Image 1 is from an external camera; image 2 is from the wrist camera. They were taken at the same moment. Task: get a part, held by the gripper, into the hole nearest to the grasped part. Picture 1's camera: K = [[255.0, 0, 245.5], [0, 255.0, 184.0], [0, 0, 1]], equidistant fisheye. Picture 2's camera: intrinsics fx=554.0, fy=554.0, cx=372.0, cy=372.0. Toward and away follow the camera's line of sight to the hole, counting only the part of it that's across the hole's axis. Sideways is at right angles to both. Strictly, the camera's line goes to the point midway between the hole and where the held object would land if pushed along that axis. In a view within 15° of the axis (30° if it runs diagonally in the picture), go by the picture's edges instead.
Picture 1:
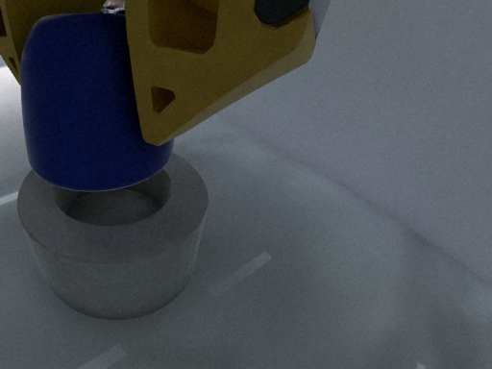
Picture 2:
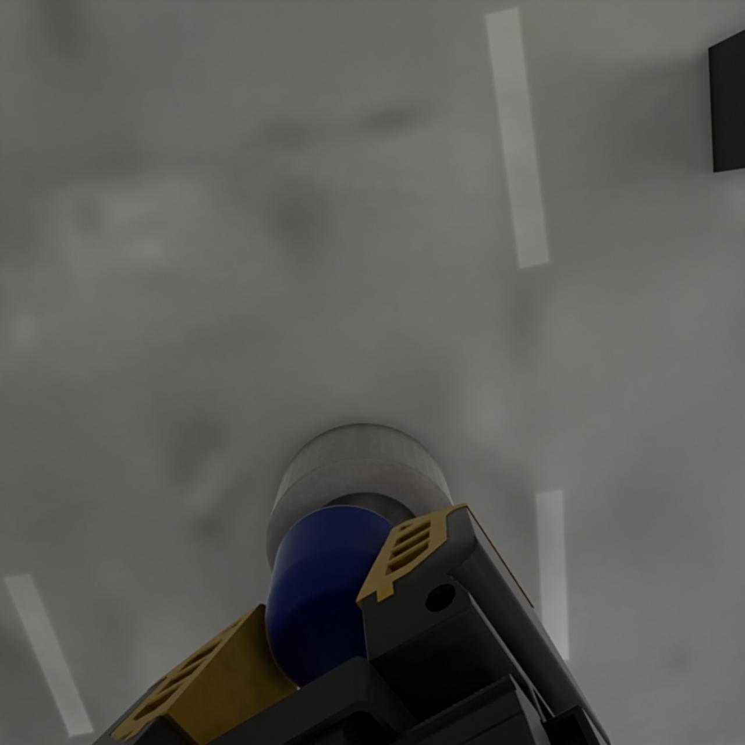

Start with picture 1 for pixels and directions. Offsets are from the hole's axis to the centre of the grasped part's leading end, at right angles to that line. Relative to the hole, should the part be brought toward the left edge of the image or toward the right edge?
It should be brought toward the right edge.

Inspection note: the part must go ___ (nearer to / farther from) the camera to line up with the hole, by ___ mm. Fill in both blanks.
Farther from, 8.2 mm

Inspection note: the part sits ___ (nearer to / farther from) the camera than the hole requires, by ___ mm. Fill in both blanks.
Nearer to, 8.2 mm

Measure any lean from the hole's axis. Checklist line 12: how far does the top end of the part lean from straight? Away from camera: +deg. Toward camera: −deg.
2°
